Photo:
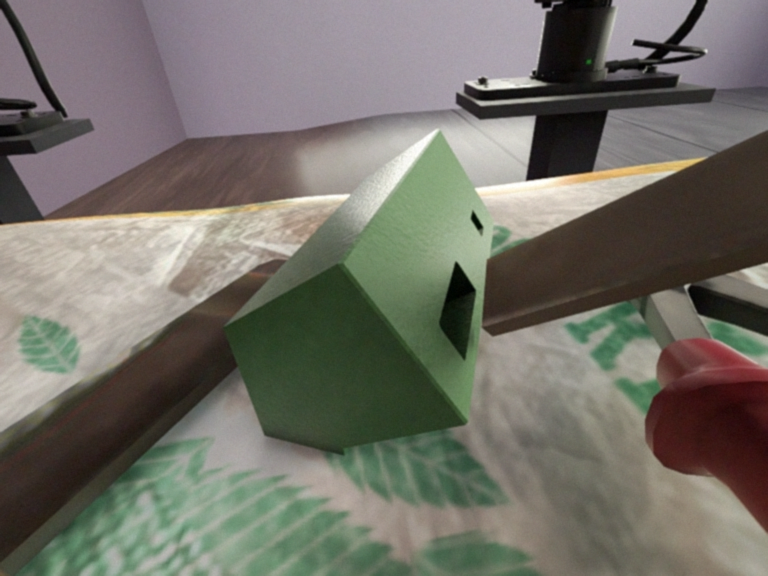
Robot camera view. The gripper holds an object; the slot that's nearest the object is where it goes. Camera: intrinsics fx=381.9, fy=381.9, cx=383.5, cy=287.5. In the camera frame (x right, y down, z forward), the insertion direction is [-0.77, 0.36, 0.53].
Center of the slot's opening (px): [460, 305]
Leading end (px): [487, 295]
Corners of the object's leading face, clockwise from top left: [484, 258], [496, 269], [491, 337], [478, 326]
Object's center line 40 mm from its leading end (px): [687, 221]
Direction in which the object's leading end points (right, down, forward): [-0.65, 0.33, 0.69]
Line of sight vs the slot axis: 67°
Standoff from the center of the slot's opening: 5.2 mm
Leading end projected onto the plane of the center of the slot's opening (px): [468, 303]
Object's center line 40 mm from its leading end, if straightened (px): [686, 220]
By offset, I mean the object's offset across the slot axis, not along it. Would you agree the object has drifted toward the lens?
No
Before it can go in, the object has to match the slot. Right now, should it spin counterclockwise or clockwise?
clockwise
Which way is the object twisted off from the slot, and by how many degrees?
Counterclockwise, 15°
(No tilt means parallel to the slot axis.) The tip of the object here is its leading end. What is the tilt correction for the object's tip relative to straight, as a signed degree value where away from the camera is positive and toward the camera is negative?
-11°
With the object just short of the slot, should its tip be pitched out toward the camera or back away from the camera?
Out toward the camera
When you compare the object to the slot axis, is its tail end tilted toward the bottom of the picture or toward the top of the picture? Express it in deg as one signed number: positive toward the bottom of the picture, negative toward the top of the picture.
0
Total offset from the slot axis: 5.7 mm
